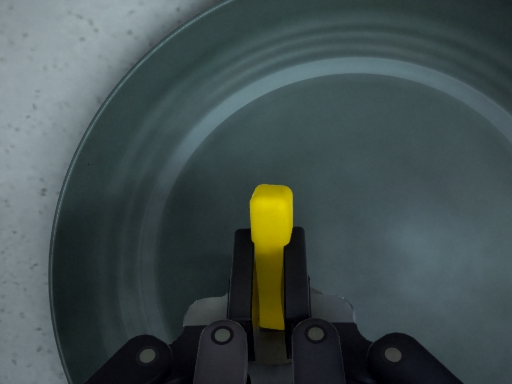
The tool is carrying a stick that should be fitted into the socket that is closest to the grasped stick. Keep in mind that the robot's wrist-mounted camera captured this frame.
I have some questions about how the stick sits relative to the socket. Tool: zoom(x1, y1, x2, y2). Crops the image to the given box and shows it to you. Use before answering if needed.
zoom(210, 214, 380, 384)
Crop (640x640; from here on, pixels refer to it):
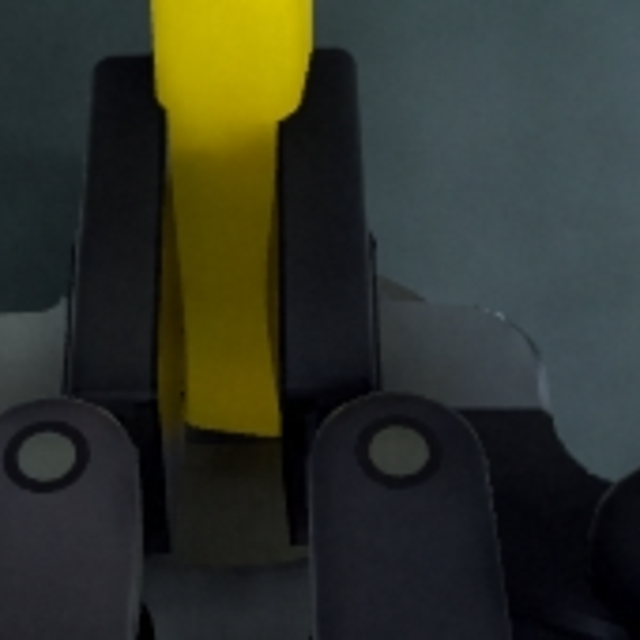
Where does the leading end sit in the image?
(244, 398)
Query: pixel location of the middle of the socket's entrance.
(243, 393)
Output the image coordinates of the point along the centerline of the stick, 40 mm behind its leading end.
(233, 46)
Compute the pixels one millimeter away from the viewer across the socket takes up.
6.8
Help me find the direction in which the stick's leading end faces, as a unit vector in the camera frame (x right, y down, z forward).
[0.04, 0.86, 0.50]
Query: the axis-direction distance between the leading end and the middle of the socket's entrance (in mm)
2.4 mm
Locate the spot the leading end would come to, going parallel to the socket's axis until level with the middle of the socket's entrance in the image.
(246, 419)
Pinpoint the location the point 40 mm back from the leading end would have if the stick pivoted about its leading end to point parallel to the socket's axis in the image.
(204, 25)
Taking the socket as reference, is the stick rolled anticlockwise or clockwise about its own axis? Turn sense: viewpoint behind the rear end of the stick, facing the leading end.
Clockwise
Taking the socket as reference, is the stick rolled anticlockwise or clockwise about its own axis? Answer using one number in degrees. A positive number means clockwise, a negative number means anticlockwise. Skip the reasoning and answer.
9
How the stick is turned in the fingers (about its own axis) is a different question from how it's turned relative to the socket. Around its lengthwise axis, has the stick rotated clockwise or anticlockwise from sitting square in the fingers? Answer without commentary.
Clockwise
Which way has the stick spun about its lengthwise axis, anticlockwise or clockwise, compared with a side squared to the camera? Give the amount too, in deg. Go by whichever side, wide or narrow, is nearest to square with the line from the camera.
Clockwise, 11°
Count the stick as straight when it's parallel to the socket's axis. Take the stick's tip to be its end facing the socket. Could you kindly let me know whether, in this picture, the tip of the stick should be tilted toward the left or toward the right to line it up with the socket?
The tip should be tilted toward the right.
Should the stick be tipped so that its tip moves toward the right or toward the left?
Its tip should move toward the right.
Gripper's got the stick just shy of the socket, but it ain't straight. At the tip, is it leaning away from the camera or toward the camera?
Away
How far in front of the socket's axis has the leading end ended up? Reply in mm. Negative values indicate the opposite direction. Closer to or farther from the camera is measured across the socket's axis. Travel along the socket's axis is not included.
3.7
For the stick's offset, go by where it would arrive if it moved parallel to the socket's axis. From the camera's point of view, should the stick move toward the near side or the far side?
Toward the far side.
